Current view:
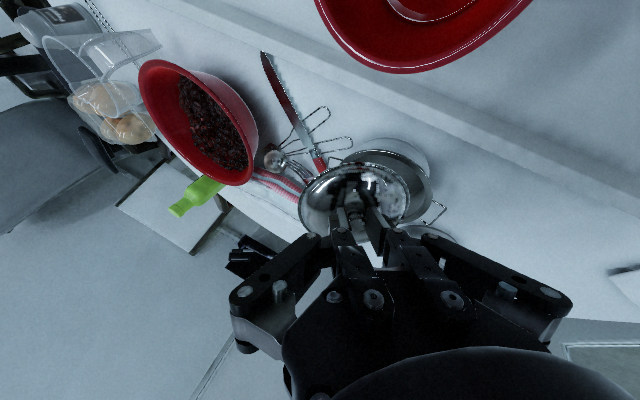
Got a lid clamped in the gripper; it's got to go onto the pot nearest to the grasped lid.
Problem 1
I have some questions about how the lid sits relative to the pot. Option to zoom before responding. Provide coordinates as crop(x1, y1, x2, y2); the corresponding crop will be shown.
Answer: crop(280, 90, 520, 330)
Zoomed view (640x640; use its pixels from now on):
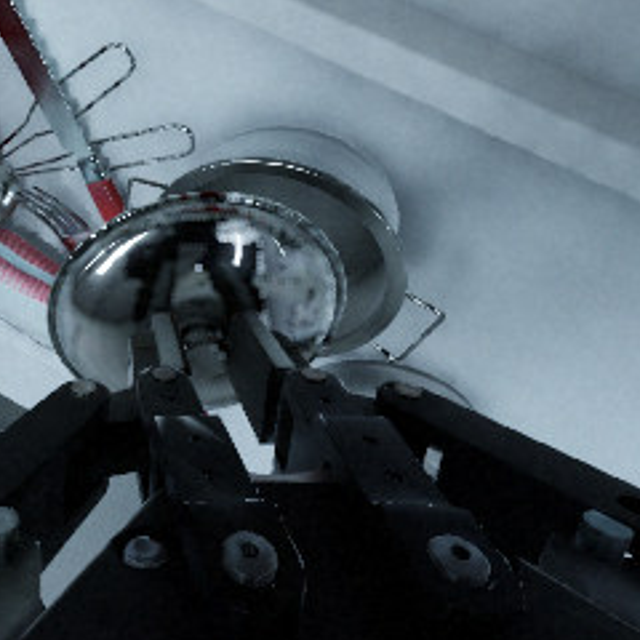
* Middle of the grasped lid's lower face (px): (193, 317)
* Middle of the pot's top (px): (262, 273)
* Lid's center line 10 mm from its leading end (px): (197, 339)
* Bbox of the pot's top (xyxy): [144, 161, 407, 360]
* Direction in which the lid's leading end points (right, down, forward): [-0.01, -0.65, 0.76]
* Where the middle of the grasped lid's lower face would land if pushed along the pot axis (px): (234, 232)

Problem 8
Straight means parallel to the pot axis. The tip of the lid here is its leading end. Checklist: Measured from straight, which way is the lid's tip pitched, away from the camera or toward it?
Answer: The tip is pitched 11° away from the camera.

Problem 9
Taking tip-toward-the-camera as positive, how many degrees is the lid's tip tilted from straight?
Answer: -11 degrees

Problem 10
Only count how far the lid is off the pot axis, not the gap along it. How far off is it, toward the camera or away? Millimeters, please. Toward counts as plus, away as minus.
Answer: +14.2 mm
